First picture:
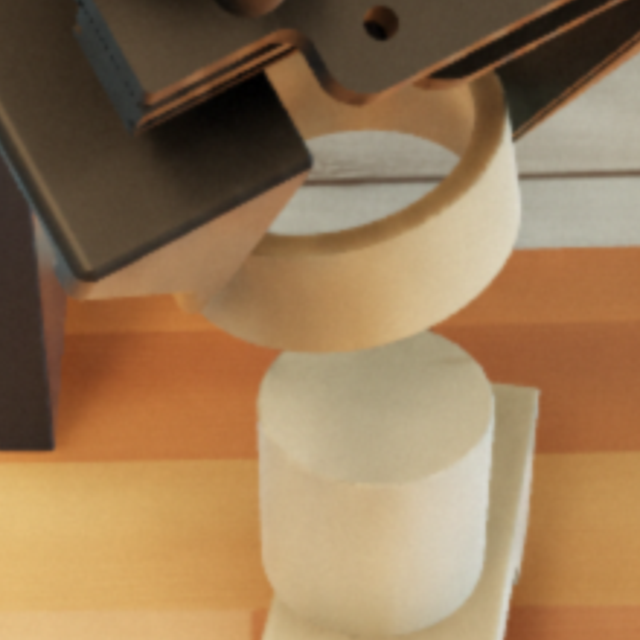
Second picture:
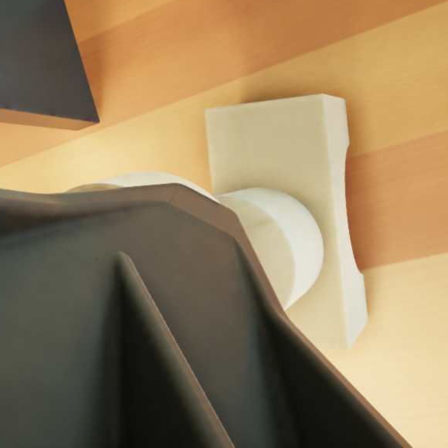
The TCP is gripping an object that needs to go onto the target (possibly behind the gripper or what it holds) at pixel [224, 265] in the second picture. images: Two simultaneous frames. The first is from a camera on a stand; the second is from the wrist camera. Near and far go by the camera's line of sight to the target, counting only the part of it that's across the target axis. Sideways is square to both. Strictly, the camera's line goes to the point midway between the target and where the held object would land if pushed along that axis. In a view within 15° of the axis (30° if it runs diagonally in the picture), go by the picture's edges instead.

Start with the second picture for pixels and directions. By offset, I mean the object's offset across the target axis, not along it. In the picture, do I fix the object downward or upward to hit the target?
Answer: Fix it downward in the picture.

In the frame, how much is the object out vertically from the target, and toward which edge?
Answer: 2.9 mm, toward the top edge

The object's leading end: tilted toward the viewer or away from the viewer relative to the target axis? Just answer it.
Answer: toward

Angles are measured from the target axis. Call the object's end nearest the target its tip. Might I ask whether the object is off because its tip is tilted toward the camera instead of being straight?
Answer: Yes

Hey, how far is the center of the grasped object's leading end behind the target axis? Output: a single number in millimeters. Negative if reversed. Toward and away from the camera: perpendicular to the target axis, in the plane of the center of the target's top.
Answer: 3.2

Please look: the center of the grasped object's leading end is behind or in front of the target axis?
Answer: behind
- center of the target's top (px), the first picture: [375, 399]
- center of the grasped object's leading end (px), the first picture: [344, 227]
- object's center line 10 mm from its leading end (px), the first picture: [330, 162]
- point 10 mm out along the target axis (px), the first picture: [376, 339]
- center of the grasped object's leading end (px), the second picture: [157, 280]
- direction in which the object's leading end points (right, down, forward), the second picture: [0.63, -0.11, 0.77]
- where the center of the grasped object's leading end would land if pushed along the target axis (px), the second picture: [205, 258]
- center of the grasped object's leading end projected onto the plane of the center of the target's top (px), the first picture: [343, 386]

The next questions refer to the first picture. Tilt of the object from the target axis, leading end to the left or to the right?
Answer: right

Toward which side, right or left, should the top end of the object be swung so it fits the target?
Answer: right

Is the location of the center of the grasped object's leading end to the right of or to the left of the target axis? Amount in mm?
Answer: left, 3.8 mm
